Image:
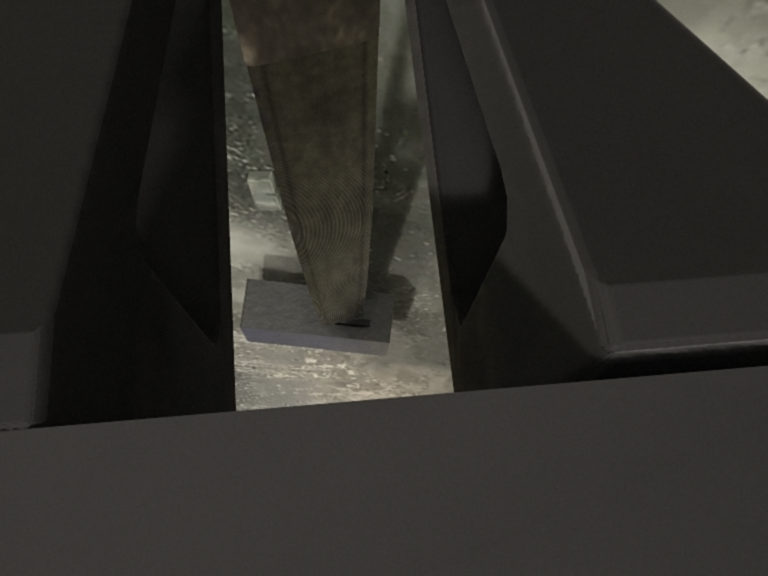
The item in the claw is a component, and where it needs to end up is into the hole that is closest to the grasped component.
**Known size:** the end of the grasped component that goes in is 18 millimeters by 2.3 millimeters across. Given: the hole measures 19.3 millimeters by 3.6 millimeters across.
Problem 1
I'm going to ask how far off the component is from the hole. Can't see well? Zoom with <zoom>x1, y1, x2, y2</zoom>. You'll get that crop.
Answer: <zoom>290, 260, 400, 370</zoom>
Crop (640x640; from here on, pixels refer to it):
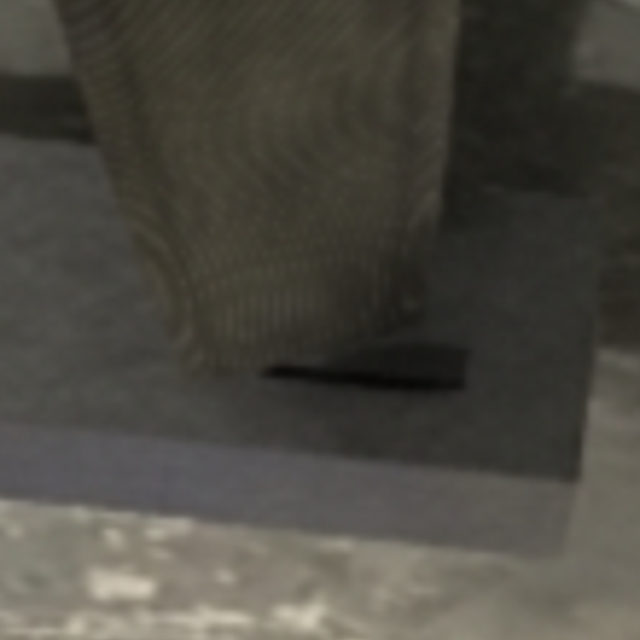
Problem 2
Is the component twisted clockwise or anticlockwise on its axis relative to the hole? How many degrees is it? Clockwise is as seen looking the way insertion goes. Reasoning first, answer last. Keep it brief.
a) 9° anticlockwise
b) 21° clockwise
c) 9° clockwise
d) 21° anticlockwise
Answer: Across its leading end, its midline runs from (181, 375) to (423, 313)
Matched to the hole, that would run from (178, 331) to (426, 357)
So it's rolled about 21° anticlockwise
So: d
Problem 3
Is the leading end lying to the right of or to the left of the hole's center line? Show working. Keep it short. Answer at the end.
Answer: Leading end at (302, 344), hole at (330, 358)
Gap along the axis ≈ 4.5 mm
Pushed straight in, it lands at (303, 359)
Its miss has a component of 27.6 px to the left
Scale that way ≈ 14.23 px/mm
Offset = 27.6 / 14.23 = 1.9 mm
So: Left
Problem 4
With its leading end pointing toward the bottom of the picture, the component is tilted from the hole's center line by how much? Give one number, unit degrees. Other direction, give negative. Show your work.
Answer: Leading end at (302, 344)
50 mm back along its center line: (281, 157)
If it were straight, that would be at (295, 151)
The difference has a component of 5.9 px toward the bottom of the picture
At about 16.15 px/mm, that's 5.9 / 16.15 = 0.4 mm
Its back end leans asin(0.4 / 50) = 0° that way
So: 0
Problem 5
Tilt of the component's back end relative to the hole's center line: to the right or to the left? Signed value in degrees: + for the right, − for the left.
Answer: -1
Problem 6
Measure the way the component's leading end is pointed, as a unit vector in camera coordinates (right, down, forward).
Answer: [-0.02, 0.26, 0.97]
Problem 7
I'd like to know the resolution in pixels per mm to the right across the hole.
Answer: 14.2
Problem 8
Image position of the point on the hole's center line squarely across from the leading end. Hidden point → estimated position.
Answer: (330, 343)
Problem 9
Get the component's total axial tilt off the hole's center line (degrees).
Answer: 1
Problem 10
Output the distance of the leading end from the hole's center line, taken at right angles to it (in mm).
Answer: 1.9
